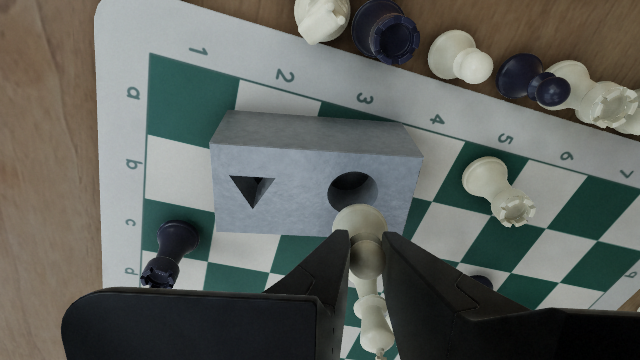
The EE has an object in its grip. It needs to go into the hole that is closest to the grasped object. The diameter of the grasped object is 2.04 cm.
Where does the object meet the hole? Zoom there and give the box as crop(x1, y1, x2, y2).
crop(220, 120, 460, 360)
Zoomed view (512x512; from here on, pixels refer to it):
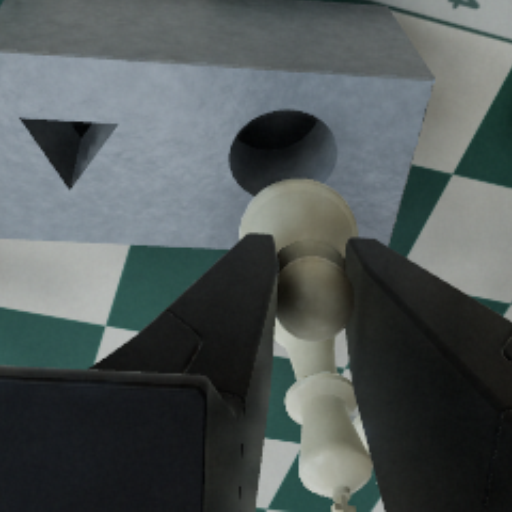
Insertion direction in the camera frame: [-0.04, -0.51, 0.86]
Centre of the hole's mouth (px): (283, 157)
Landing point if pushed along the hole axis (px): (284, 172)
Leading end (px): (297, 232)
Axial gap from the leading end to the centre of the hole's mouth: 18.7 mm
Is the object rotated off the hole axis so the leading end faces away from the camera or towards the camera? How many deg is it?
Away, 19 degrees
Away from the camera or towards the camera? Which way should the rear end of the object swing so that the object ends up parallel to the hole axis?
Away
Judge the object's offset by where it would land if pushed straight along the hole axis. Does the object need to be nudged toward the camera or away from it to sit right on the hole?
Toward it
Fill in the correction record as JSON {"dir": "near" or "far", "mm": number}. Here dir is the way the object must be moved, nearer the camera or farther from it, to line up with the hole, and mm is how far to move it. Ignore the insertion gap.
{"dir": "near", "mm": 3.7}
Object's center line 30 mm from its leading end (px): (315, 309)
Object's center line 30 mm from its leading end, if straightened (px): (327, 367)
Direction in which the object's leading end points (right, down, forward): [0.03, -0.21, 0.98]
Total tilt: 19 degrees
